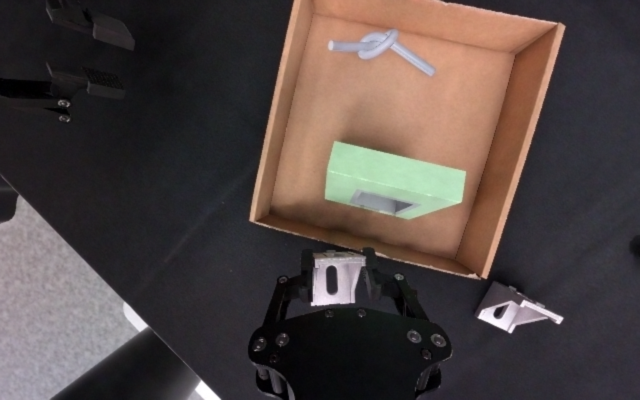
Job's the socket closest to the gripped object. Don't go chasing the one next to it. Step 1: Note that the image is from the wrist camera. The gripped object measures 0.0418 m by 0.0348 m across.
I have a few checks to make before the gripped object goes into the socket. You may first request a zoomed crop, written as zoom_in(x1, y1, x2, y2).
zoom_in(240, 110, 450, 320)
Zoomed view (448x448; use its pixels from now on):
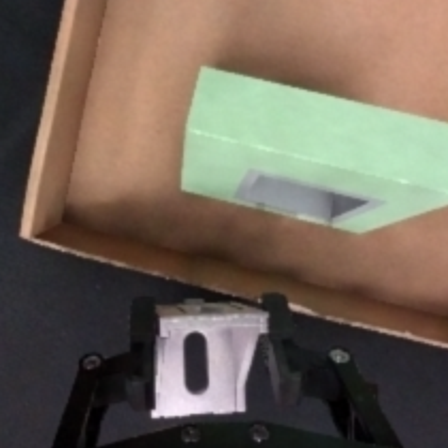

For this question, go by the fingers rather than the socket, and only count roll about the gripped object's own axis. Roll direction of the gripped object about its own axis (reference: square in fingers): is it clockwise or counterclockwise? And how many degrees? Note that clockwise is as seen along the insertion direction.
clockwise, 9 degrees

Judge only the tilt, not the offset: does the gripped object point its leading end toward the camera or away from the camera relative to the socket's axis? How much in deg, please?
toward, 6 degrees

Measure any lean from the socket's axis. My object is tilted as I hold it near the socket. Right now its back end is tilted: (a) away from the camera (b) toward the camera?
a

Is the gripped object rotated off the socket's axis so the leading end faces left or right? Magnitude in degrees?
left, 15 degrees

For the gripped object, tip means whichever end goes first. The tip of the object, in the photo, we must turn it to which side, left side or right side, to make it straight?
right

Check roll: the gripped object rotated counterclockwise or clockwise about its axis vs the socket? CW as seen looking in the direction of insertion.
clockwise
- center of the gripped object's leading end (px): (201, 302)
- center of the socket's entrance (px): (298, 200)
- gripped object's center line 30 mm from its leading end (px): (205, 391)
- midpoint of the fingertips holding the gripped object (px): (209, 323)
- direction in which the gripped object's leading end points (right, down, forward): [-0.03, -0.99, 0.12]
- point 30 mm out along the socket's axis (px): (281, 282)
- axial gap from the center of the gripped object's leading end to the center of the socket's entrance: 43.3 mm
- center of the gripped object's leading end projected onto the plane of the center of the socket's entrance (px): (229, 184)
